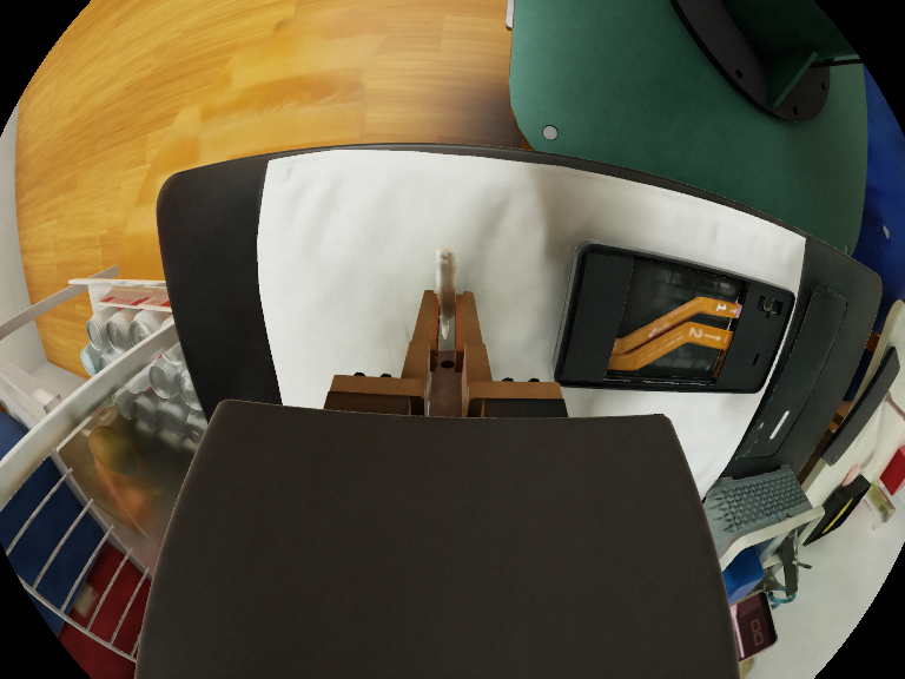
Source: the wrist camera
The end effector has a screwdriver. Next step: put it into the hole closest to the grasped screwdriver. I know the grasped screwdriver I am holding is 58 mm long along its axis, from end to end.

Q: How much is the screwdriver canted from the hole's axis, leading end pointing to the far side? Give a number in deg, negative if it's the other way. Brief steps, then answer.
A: Leading end at [445, 338]
50 mm back along its center line: [446, 264]
If it were straight, that would be at [430, 256]
The difference has a component of 9.4 px to the near side
At about 1.52 px/mm, that's 9.4 / 1.52 = 6.2 mm
Its tail end leans asin(6.2 / 50) = 7° that way, so its leading end points to the far side
=> 7
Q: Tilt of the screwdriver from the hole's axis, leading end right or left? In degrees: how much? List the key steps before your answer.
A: Leading end at [445, 338]
50 mm back along its center line: [446, 264]
If it were straight, that would be at [430, 256]
The difference has a component of 13.9 px right
At about 2.61 px/mm, that's 13.9 / 2.61 = 5.3 mm
Its tail end leans asin(5.3 / 50) = 6° that way, so its leading end points left
=> 6° left
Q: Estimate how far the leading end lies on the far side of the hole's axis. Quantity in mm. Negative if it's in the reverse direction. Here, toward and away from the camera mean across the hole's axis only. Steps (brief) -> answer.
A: Leading end at [445, 338], hole at [447, 364]
Gap along the axis ≈ 9.1 mm
Pushed straight in, it lands at [447, 350]
Its miss has a component of 14.2 px to the far side
Scale that way ≈ 1.57 px/mm
Offset = 14.2 / 1.57 = 9.0 mm
=> 9.0
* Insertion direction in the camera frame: [0.10, 0.64, 0.76]
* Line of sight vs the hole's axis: 36°
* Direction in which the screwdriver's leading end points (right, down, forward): [-0.02, 0.56, 0.83]
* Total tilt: 9°
